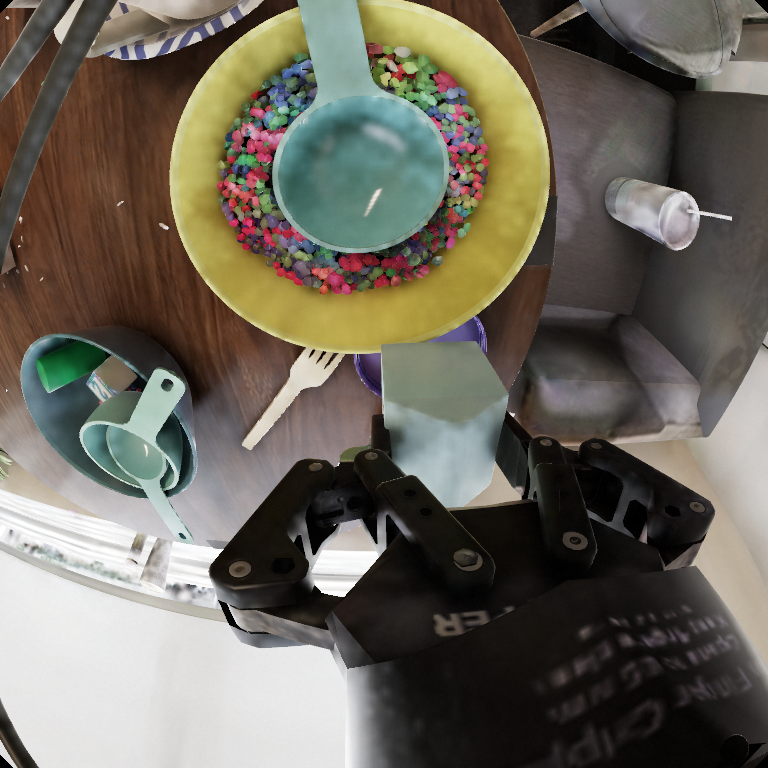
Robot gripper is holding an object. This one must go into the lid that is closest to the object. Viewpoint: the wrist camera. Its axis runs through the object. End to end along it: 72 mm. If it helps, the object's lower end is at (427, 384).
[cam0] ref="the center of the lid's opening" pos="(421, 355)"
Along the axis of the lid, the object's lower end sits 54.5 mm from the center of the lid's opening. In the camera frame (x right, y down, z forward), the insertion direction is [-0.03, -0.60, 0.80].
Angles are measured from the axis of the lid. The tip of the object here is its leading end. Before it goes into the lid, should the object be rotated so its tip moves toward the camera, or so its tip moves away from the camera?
It should be rotated so its tip moves toward the camera.
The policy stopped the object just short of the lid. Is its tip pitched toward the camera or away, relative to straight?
Its tip is pitched away from the camera.
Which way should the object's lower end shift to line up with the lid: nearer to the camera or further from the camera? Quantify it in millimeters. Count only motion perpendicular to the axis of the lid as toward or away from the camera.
17 mm further
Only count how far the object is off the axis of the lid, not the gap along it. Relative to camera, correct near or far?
Far
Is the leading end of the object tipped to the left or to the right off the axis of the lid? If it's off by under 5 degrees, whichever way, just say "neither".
neither
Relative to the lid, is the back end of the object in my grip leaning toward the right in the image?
Yes
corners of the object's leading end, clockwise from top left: (380, 342), (476, 340), (467, 420), (382, 423)
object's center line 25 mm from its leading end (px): (434, 409)
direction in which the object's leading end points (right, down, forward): [-0.04, -0.49, 0.87]
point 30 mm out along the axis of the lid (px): (426, 381)
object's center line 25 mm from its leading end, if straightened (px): (433, 414)
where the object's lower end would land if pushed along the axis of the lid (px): (417, 335)
